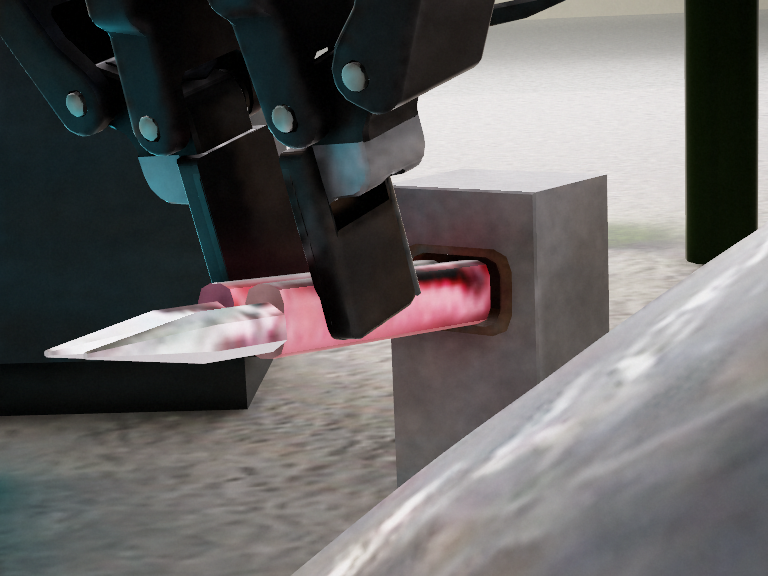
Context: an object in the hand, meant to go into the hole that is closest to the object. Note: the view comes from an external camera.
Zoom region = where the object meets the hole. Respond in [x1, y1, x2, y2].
[170, 130, 560, 520]
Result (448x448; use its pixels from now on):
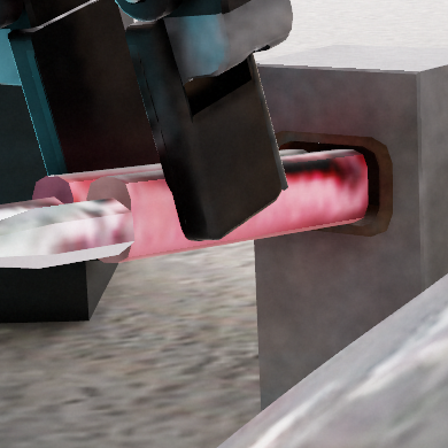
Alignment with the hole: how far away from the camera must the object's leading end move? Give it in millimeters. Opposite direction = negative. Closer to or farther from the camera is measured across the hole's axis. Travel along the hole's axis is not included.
0.2
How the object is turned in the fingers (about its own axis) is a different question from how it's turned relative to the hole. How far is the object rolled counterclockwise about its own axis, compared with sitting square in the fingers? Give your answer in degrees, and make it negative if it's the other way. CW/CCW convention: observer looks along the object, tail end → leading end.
0
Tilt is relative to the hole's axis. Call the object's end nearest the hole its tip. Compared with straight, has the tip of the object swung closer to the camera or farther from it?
closer
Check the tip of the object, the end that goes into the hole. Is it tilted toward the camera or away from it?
Toward the camera
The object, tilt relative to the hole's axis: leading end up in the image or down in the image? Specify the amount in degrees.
Down, 6 degrees
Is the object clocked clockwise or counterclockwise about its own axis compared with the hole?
Counterclockwise
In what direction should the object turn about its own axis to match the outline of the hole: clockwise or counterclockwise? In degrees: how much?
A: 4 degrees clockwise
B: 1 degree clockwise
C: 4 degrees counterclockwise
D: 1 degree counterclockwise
A
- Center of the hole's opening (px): (326, 183)
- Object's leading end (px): (322, 185)
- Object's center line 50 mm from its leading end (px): (138, 211)
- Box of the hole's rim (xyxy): [275, 141, 379, 225]
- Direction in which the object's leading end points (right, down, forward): [0.64, -0.09, 0.76]
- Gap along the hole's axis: 1.9 mm
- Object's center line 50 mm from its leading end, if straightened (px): (154, 239)
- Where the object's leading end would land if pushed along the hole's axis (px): (327, 183)
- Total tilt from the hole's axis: 6 degrees
